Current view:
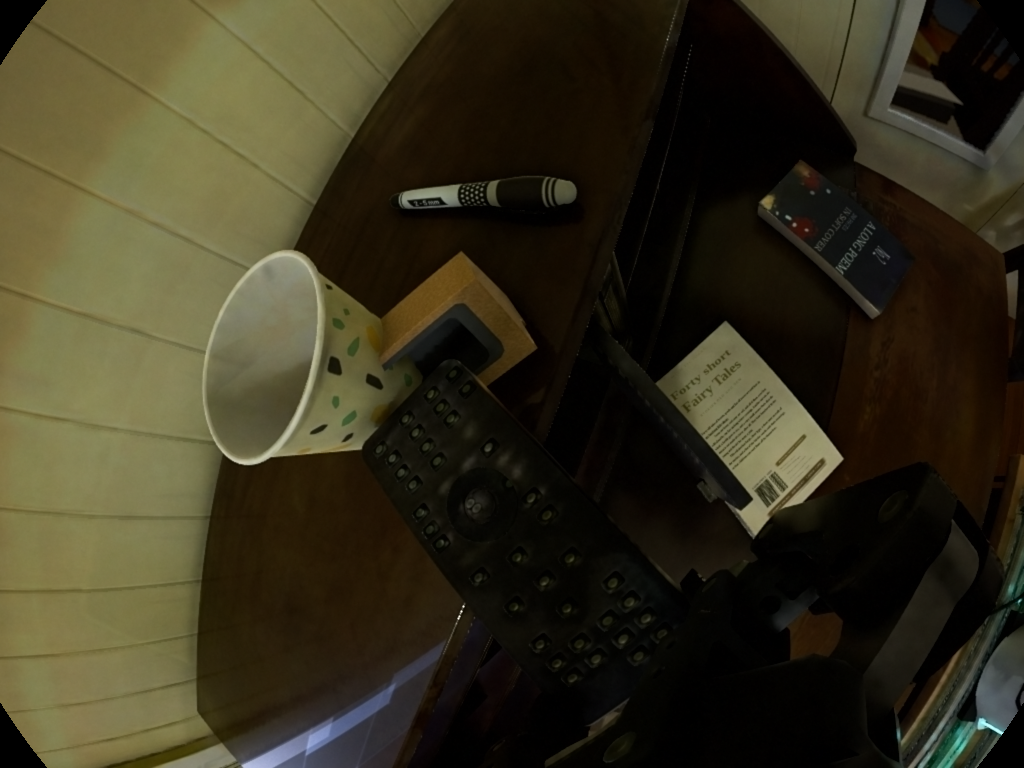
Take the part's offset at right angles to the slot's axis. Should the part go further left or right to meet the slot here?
right
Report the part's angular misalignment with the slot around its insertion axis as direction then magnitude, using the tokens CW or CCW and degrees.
CW 4
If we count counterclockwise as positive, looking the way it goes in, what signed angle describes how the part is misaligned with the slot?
-4°
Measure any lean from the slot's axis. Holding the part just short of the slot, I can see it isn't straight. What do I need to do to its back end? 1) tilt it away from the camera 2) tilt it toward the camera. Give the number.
2
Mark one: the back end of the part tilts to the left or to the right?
right
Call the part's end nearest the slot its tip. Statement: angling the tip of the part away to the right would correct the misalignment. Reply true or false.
true
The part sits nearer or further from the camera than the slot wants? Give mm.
Further, 4.8 mm.
